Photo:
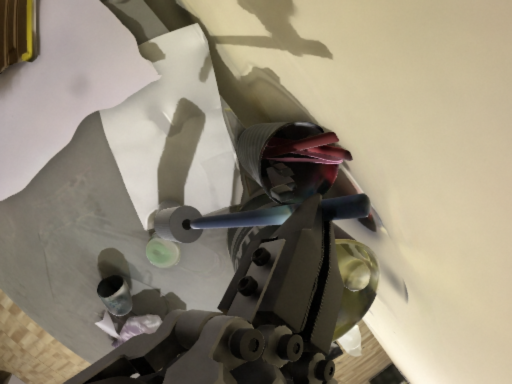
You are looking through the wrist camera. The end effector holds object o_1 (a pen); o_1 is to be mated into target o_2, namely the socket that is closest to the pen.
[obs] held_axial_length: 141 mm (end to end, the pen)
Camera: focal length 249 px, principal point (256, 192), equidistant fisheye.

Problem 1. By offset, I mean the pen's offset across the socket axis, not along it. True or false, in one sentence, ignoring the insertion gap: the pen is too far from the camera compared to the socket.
False, it is not too far from the camera.
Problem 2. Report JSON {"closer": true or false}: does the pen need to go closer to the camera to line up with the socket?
{"closer": false}
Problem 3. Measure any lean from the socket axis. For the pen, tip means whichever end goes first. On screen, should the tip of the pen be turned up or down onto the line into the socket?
up
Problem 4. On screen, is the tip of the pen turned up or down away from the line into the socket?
down
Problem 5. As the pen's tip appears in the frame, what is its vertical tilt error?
Tip tilted down
